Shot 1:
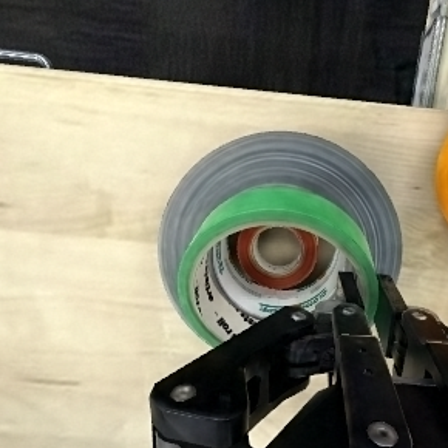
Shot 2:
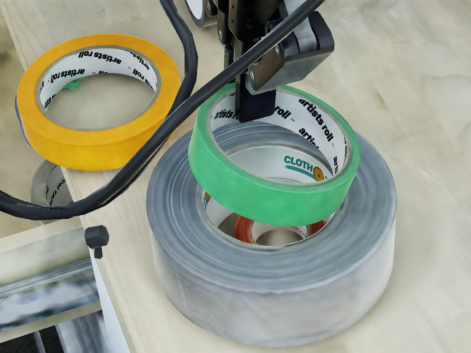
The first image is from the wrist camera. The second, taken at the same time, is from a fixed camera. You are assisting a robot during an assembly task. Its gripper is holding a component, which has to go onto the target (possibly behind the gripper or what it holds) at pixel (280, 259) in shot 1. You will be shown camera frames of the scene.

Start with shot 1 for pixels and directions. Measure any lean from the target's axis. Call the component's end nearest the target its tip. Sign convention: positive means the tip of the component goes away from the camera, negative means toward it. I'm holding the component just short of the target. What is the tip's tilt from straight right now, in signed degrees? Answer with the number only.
-17
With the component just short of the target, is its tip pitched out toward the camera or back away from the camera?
Out toward the camera
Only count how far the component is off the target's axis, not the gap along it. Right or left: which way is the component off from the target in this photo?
It's off to the right.
